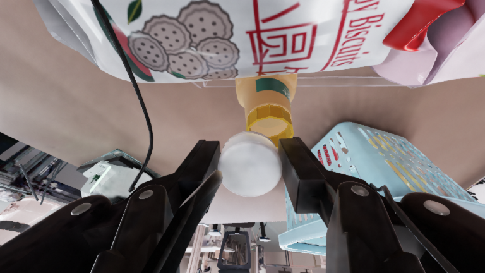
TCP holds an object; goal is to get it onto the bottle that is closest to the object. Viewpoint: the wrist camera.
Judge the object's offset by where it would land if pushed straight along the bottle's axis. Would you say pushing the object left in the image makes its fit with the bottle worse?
Yes

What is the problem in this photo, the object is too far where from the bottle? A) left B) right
A

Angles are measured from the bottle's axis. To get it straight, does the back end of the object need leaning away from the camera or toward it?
Away from the camera

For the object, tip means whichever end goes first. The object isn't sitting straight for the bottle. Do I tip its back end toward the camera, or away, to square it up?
Away

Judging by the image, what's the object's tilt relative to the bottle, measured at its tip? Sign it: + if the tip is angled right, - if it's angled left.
-4°

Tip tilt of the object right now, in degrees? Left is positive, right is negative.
+4°

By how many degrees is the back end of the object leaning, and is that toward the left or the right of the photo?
4°, toward the right.

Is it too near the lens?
No

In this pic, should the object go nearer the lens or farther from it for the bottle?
Nearer

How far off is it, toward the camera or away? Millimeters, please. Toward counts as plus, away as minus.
-8.5 mm
